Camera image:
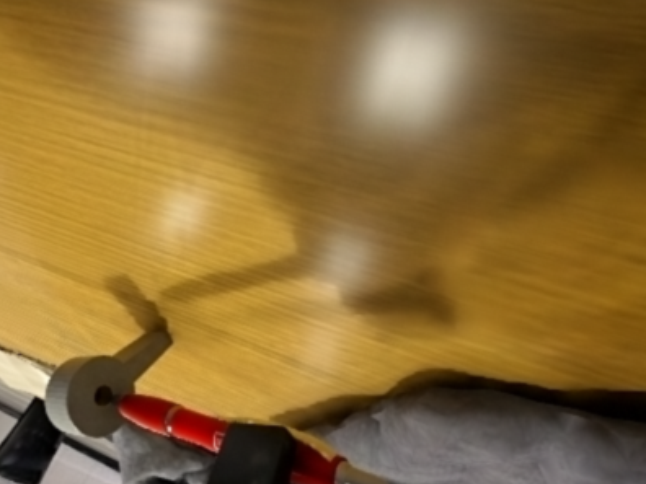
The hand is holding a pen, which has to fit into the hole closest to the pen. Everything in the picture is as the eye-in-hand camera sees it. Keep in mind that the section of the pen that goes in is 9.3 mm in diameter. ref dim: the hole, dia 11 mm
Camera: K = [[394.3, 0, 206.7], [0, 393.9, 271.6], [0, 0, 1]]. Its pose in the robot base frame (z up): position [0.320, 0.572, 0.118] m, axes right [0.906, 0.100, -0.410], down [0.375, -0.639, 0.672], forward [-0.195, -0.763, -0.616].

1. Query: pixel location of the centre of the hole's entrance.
[103, 395]
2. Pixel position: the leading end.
[112, 399]
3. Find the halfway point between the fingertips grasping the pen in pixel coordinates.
[277, 446]
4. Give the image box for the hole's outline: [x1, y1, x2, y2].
[94, 385, 112, 406]
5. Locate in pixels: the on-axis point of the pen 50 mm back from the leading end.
[174, 419]
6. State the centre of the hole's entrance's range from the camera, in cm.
22.5 cm
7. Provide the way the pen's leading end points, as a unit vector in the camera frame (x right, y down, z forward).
[-0.68, 0.07, 0.73]
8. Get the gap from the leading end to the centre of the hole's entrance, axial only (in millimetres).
11.9 mm
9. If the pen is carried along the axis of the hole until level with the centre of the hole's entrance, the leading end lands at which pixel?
[99, 398]
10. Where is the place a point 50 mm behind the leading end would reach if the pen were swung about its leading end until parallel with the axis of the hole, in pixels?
[181, 405]
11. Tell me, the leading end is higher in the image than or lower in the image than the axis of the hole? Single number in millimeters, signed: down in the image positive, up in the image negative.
1.3
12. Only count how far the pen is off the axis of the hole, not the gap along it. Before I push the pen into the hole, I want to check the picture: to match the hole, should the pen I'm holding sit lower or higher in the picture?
higher
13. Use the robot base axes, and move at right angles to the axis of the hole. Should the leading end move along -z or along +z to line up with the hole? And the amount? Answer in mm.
-z, 2.1 mm
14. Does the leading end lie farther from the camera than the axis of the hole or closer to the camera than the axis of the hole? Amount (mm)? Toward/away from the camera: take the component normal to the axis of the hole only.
Closer, 2.0 mm
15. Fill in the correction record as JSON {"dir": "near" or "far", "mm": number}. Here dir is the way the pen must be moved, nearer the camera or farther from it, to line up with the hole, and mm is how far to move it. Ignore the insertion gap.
{"dir": "far", "mm": 2.0}
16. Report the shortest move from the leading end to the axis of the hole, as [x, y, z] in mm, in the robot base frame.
[0.7, -0.8, -2.1]
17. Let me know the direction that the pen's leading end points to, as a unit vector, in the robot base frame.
[-0.73, -0.67, -0.13]
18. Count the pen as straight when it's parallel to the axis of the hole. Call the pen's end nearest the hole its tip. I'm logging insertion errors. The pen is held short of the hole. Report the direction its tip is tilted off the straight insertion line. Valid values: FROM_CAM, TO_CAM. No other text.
FROM_CAM
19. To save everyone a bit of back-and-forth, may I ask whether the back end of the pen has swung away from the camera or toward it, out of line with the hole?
Toward
